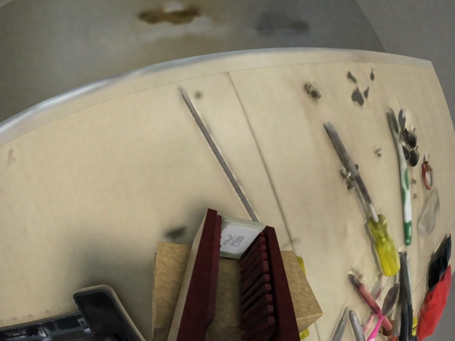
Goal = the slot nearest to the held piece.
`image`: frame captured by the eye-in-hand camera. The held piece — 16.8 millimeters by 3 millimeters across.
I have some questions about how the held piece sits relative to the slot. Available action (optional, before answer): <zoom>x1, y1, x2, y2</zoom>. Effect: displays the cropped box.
<zoom>170, 170, 270, 270</zoom>
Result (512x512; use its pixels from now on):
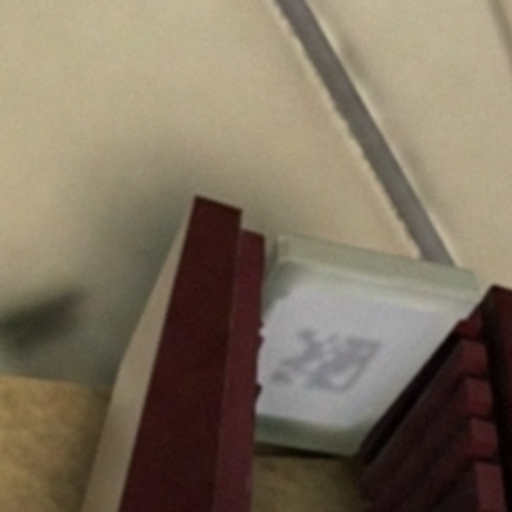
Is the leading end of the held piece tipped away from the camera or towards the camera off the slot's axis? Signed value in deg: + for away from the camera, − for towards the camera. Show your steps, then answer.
If it were straight, the held piece would be seen about 44° from end-on
It's seen about 36° from end-on
Its rear end leans 44 - 36 = 8° towards the camera, so its leading end points away from the camera
Final answer: 8
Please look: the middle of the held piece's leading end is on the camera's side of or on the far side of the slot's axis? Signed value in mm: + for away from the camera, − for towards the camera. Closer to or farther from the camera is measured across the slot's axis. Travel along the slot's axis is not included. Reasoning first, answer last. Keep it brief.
Leading end at x=268, y=432, slot at x=263, y=441
Gap along the axis ≈ 2.1 mm
Pushed straight in, it lands at x=262, y=446
Its miss has a component of 4.8 px towards the camera
Scale that way ≈ 7.73 px/mm
Offset = 4.8 / 7.73 = 0.6 mm
Final answer: -0.6
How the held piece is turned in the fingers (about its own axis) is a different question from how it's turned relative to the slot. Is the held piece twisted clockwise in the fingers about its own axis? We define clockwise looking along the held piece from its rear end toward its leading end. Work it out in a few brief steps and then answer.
Across its leading end, its midline runs from x=180, y=416 to x=353, y=444
Square in the fingers, that would run from x=181, y=408 to x=353, y=453
So it's rolled about 6° counterclockwise
Final answer: no
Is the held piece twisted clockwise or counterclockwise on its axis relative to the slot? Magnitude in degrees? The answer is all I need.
clockwise, 4 degrees
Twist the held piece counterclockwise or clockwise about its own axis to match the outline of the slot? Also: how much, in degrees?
counterclockwise, 4 degrees
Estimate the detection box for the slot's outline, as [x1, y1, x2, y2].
[169, 420, 355, 460]
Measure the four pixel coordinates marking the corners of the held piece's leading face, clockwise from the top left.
x=180, y=403, x=352, y=431, x=354, y=458, x=180, y=430
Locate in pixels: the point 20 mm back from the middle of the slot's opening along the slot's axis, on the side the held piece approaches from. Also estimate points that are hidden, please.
x=328, y=287
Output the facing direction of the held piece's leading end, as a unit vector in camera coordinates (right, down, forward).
[-0.36, 0.75, 0.56]
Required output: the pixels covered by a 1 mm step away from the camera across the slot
7.7
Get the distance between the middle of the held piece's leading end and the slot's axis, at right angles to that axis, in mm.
0.6 mm
